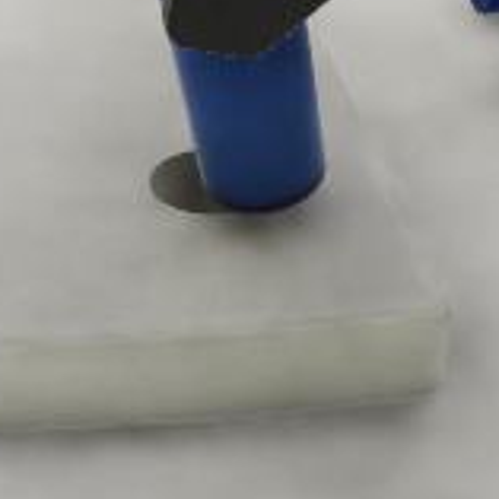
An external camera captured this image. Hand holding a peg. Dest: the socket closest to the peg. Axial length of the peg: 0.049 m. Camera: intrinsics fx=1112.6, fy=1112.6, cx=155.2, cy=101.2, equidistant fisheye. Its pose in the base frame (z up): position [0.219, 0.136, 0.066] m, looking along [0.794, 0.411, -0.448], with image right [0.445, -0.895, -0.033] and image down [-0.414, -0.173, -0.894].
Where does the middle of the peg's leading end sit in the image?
(264, 172)

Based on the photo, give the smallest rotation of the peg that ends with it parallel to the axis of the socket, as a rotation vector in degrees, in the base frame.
[3, 15, 0]

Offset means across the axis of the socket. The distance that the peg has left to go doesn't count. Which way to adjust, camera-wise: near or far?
Far.

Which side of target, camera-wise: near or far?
Near.

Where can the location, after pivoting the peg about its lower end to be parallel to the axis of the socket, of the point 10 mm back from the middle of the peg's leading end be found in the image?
(265, 102)

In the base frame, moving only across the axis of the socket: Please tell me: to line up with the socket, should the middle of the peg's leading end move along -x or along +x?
+x

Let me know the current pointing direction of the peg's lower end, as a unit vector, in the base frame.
[0.25, -0.06, -0.97]

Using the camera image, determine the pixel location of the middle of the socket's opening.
(213, 179)

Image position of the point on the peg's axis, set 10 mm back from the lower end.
(253, 112)

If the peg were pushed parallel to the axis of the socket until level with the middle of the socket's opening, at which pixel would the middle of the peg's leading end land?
(264, 195)

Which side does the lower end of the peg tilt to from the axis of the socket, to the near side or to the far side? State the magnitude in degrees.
12° to the far side

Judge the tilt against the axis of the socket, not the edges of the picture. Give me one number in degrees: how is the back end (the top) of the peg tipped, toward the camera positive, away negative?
+12°

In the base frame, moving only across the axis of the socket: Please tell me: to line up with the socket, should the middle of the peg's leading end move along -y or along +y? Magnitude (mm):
8 mm +y

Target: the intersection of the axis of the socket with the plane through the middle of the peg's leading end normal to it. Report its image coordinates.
(213, 156)

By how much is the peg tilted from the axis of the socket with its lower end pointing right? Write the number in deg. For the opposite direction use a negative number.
9

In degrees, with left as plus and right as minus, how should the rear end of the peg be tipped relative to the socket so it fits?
-9°

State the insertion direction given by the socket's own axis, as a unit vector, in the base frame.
[0.00, 0.00, -1.00]
